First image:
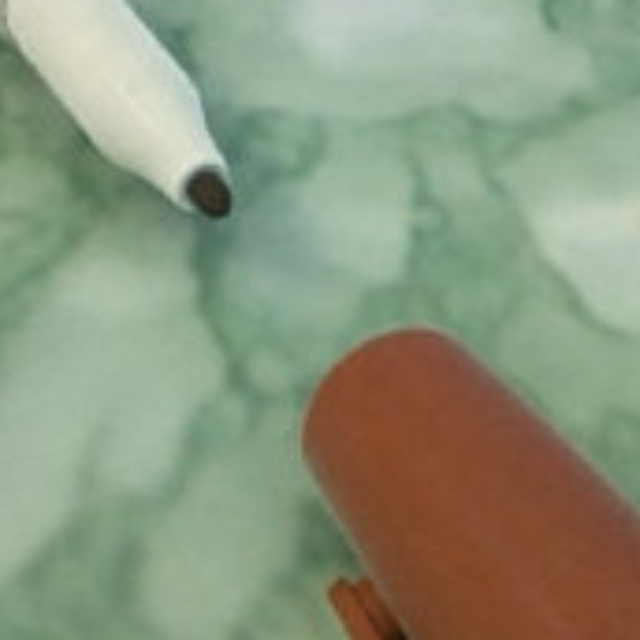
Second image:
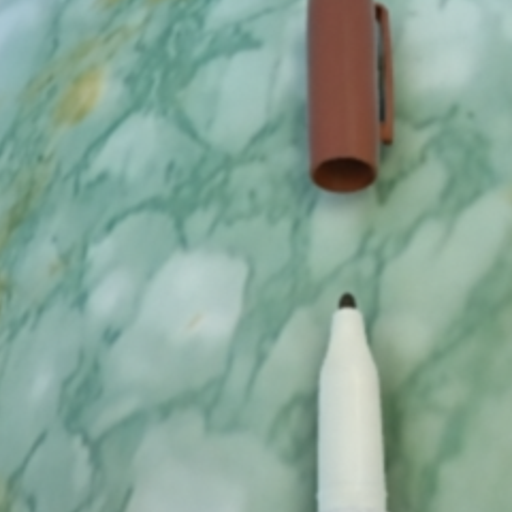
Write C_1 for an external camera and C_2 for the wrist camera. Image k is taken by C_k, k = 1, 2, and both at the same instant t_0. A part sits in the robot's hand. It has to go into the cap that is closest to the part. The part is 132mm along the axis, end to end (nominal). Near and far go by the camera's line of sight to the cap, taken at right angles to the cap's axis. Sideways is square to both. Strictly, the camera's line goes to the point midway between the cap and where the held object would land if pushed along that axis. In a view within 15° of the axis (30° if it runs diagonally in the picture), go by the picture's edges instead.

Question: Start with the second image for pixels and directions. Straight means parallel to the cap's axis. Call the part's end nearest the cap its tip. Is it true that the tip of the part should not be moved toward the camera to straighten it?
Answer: No

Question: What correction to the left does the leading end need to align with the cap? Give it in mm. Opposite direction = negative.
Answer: 0

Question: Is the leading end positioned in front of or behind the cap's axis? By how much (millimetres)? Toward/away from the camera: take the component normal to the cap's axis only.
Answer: 0 mm

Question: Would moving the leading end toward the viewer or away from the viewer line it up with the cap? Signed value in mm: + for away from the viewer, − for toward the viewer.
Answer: 0

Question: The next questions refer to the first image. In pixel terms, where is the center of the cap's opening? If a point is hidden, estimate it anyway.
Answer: (387, 409)

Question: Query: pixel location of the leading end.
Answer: (224, 212)

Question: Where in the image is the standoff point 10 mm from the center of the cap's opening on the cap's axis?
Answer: (303, 306)

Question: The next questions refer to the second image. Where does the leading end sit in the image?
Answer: (347, 293)

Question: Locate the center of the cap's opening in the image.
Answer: (343, 175)

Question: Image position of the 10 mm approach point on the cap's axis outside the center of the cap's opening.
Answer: (344, 230)

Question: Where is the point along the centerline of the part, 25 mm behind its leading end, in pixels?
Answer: (350, 460)

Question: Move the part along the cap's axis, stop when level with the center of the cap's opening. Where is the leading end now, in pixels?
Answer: (344, 174)

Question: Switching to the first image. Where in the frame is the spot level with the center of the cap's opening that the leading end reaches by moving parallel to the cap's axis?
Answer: (382, 407)
